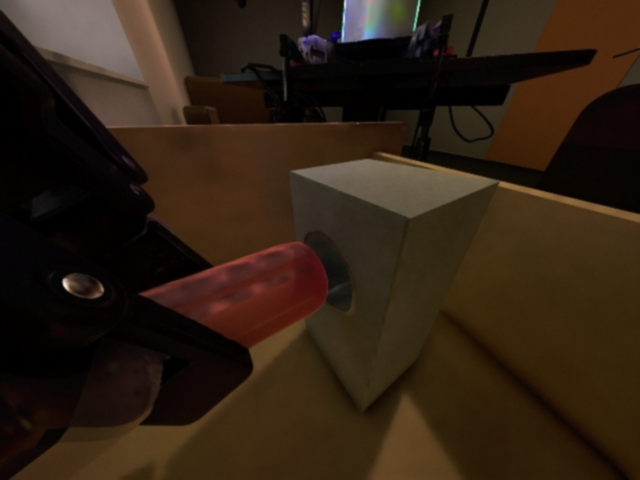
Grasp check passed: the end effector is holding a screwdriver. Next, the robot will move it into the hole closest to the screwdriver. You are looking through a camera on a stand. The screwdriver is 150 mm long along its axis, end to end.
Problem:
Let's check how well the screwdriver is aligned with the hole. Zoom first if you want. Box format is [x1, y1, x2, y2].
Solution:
[170, 100, 410, 340]
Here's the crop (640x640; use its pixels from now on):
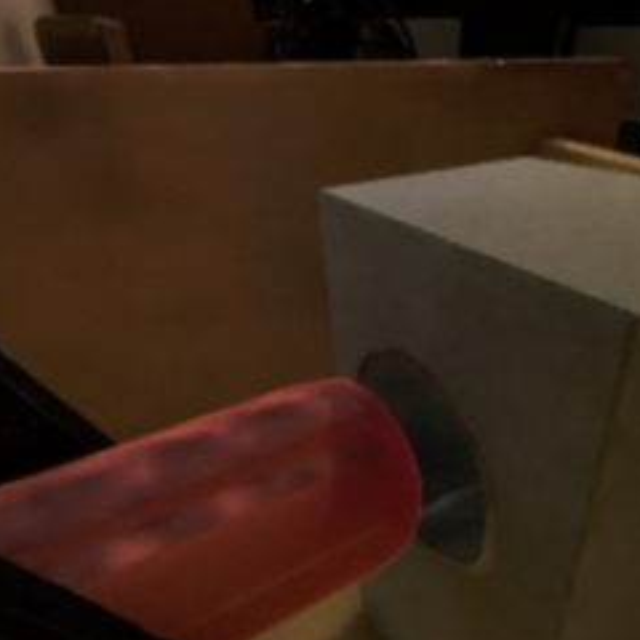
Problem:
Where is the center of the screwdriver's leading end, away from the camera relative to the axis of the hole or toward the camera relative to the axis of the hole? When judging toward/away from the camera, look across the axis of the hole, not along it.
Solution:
Toward
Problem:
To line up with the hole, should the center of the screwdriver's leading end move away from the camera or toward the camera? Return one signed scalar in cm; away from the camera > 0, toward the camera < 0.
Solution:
+0.20
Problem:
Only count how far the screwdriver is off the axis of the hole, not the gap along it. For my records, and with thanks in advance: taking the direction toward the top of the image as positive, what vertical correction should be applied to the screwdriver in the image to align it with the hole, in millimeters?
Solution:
-3.4 mm
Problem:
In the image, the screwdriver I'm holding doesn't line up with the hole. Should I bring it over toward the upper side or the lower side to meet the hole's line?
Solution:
lower
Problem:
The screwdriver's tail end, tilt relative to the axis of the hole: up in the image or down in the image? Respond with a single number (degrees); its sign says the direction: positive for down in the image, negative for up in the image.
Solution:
0
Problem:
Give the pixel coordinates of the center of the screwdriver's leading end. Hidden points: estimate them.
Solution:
(392, 449)
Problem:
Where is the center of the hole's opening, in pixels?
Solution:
(415, 462)
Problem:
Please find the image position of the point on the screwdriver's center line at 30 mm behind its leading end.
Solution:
(193, 538)
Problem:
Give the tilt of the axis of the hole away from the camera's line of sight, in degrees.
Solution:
65°
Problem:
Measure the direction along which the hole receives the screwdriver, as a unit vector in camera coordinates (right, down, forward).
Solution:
[0.84, -0.31, 0.45]
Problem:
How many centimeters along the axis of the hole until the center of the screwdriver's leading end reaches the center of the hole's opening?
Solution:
0.34 cm
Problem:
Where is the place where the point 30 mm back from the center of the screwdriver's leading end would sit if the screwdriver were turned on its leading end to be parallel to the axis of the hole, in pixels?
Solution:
(193, 538)
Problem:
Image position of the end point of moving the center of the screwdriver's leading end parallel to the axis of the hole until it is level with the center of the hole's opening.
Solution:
(411, 440)
